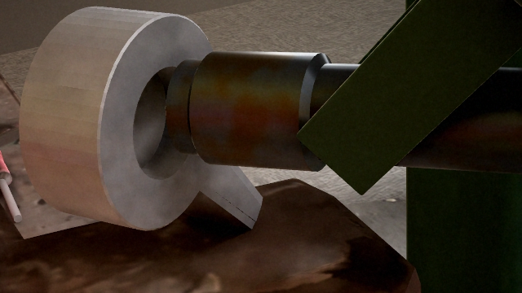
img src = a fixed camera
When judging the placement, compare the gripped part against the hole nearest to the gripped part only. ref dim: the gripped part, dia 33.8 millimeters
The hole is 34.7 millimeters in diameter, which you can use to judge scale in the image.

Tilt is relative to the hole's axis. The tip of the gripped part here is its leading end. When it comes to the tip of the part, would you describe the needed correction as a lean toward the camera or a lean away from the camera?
Away
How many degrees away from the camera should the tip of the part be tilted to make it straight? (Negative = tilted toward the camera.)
4°
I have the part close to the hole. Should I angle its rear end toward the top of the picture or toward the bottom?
Bottom
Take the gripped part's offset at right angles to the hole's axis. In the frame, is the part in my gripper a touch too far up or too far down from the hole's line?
up
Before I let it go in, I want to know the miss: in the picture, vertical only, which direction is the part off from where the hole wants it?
Up
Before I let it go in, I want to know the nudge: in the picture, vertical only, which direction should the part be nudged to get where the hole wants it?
Down
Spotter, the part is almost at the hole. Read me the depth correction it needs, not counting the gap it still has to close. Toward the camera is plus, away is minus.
+2.9 mm
